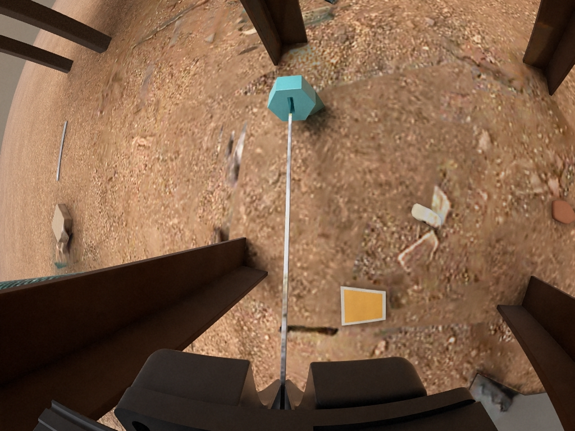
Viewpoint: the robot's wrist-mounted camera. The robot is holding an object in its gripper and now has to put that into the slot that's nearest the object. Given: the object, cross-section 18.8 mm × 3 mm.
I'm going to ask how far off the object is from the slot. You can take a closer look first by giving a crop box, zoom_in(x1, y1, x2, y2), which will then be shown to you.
zoom_in(230, 50, 350, 170)
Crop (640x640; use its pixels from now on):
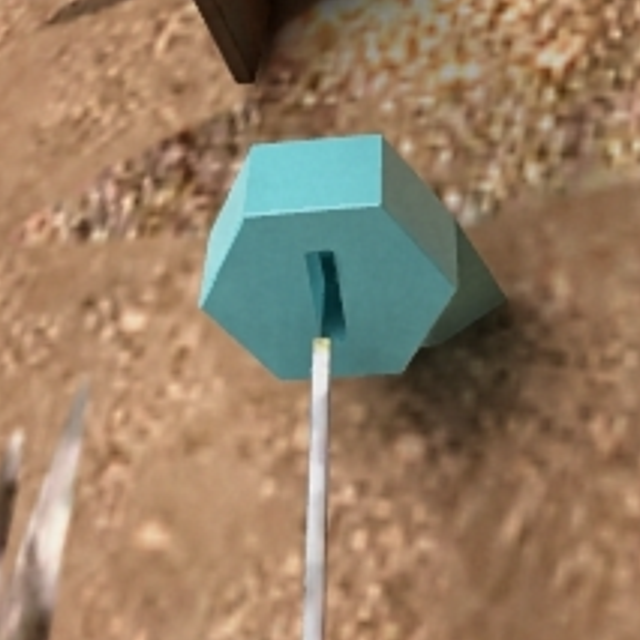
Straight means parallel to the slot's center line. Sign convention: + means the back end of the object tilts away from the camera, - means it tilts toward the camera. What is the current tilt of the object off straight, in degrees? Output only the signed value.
-1.7
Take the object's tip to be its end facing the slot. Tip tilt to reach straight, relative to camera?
1.7° toward the camera.
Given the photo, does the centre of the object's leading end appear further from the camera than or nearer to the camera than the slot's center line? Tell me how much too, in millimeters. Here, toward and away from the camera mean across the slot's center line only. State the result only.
11.4 mm further
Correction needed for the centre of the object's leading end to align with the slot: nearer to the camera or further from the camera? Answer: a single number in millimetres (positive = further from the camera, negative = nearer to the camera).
-11.4
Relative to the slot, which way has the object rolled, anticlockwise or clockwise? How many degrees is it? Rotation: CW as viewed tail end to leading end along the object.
7.4° clockwise
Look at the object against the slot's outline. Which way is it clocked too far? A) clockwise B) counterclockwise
A
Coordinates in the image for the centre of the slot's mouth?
x=327, y=298
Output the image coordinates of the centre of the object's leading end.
x=322, y=379
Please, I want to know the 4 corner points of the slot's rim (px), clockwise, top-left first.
x=304, y=252, x=333, y=249, x=348, y=341, x=320, y=343
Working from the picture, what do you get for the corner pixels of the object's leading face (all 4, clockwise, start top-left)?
x=313, y=337, x=331, y=337, x=330, y=419, x=313, y=418
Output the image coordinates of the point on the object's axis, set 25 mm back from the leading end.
x=319, y=482
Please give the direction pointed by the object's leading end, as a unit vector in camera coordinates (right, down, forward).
[0.03, -0.88, 0.47]
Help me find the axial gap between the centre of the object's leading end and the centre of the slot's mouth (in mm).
8.5
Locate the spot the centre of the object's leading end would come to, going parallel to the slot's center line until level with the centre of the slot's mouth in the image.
x=324, y=347
